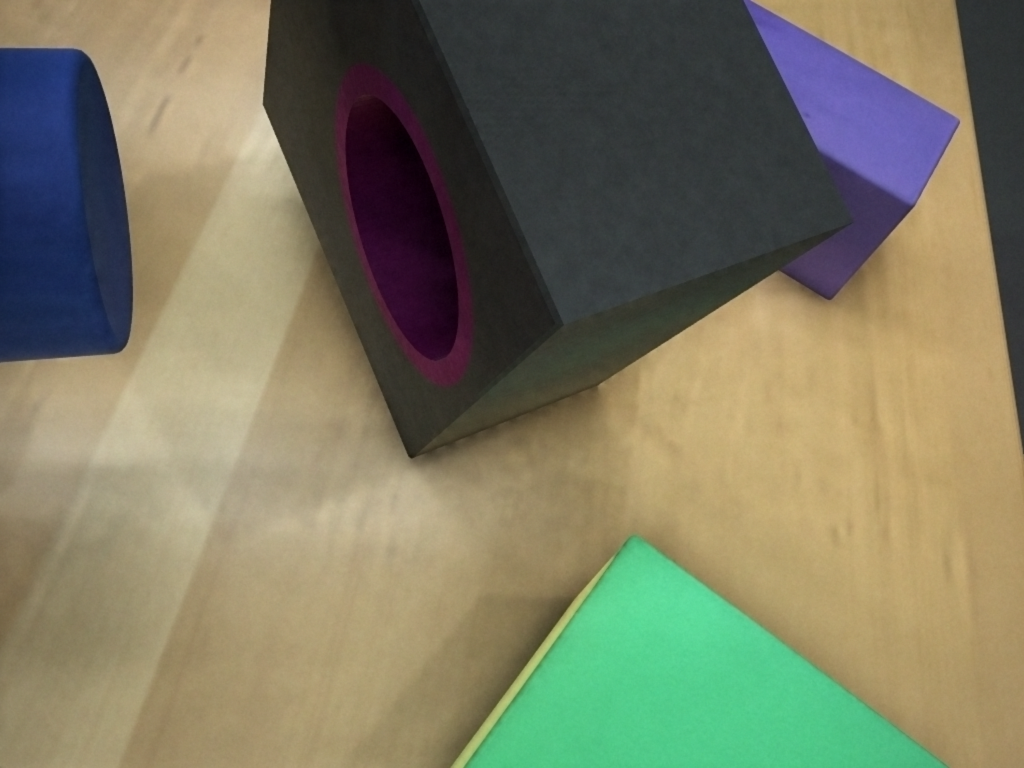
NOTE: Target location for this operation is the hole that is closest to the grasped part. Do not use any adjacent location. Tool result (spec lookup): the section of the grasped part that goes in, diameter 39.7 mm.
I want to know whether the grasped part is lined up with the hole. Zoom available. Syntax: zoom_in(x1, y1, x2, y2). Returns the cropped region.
zoom_in(30, 0, 640, 610)
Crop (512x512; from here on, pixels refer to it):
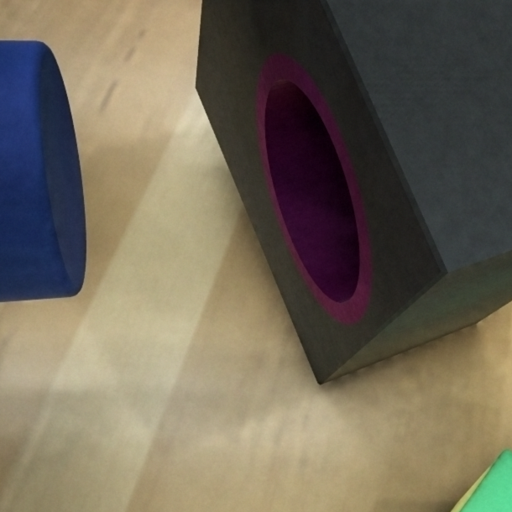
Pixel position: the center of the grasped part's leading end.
(66, 173)
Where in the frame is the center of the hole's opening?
(308, 196)
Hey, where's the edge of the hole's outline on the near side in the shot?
(350, 191)
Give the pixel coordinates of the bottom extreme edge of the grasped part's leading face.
(81, 295)
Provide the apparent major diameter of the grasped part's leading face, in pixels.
257 px
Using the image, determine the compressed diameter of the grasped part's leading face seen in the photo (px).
37 px
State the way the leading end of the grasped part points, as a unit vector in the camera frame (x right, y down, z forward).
[0.96, -0.09, 0.27]
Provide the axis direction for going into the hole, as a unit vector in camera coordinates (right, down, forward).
[0.87, -0.33, 0.38]
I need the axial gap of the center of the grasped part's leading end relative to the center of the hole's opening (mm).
39.8 mm
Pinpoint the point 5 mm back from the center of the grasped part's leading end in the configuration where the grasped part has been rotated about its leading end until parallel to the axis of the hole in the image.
(33, 181)
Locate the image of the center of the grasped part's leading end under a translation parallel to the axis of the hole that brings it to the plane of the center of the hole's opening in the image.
(295, 119)
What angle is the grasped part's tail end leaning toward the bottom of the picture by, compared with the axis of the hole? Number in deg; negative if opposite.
-13
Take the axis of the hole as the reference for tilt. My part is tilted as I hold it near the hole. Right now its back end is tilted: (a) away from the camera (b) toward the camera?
a
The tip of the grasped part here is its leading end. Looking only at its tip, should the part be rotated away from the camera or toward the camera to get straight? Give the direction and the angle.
Away from the camera, 10°
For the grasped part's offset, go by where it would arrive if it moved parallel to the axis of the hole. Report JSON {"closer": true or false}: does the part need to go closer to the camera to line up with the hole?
{"closer": false}
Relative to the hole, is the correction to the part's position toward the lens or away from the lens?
Away from the lens
